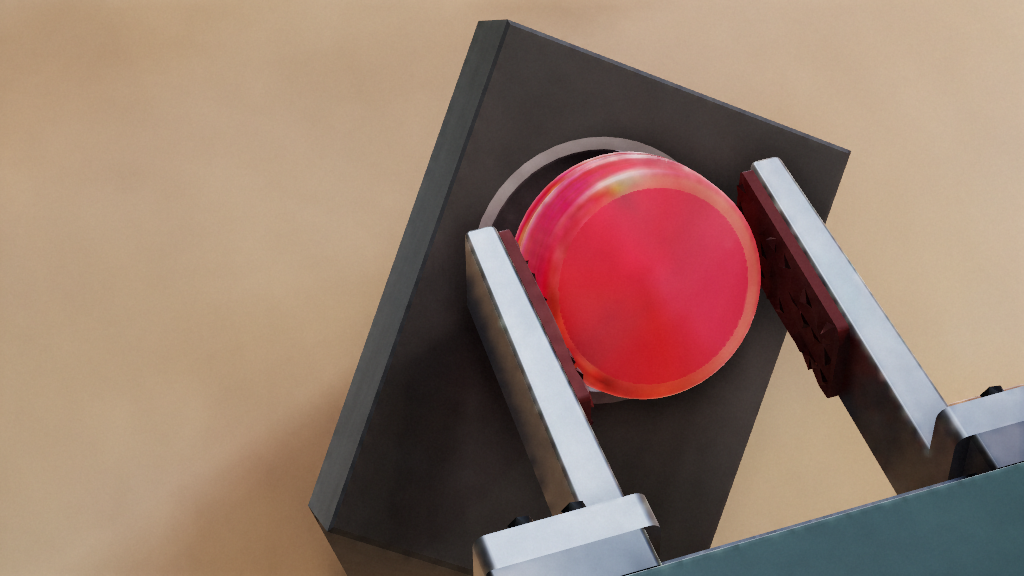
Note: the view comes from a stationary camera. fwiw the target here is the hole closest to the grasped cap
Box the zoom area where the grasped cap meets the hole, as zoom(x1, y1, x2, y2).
zoom(290, 36, 830, 576)
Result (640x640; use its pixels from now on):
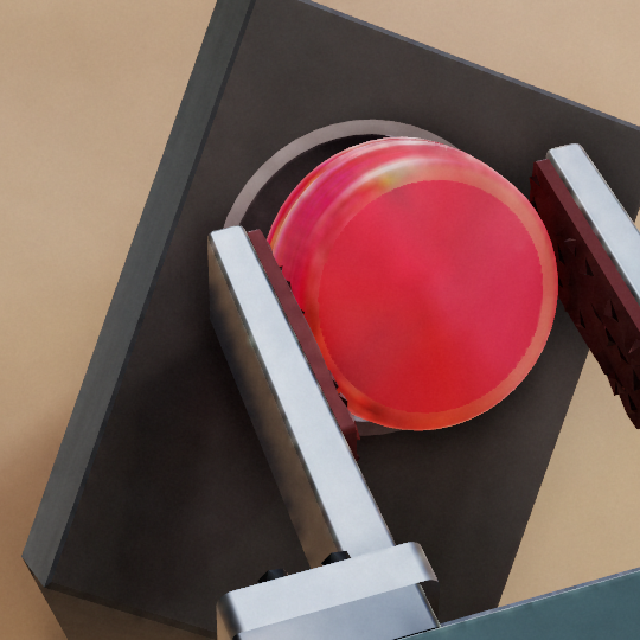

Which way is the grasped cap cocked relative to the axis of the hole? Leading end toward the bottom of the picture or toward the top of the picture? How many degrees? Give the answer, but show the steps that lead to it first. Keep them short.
Leading end at (394, 275)
10 mm back along its center line: (415, 288)
If it were straight, that would be at (414, 282)
The difference has a component of 4.7 px toward the bottom of the picture
At about 7.0 px/mm, that's 4.7 / 7.0 = 0.7 mm
Its back end leans asin(0.7 / 10) = 4° that way, so its leading end points toward the top of the picture
Final answer: 4° up

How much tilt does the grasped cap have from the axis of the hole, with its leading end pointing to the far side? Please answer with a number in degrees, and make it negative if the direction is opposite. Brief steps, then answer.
If it were straight, the grasped cap would be seen about 18° from end-on
It's seen about 21° from end-on
Its back end leans 21 - 18 = 3° to the far side, so its leading end points to the near side
Final answer: -3

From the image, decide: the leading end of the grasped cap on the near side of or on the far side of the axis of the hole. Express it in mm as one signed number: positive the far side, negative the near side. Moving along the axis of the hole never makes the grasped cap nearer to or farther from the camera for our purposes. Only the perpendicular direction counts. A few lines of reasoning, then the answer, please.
Leading end at (394, 275), hole at (368, 278)
Gap along the axis ≈ 3.6 mm
Pushed straight in, it lands at (387, 273)
Its miss has a component of 15.7 px to the far side
Scale that way ≈ 6.45 px/mm
Offset = 15.7 / 6.45 = 2.4 mm
Final answer: +2.4
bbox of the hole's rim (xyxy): [228, 134, 505, 421]
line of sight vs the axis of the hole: 17°
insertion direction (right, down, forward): [-0.24, -0.11, 0.96]
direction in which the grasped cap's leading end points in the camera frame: [-0.26, -0.18, 0.95]
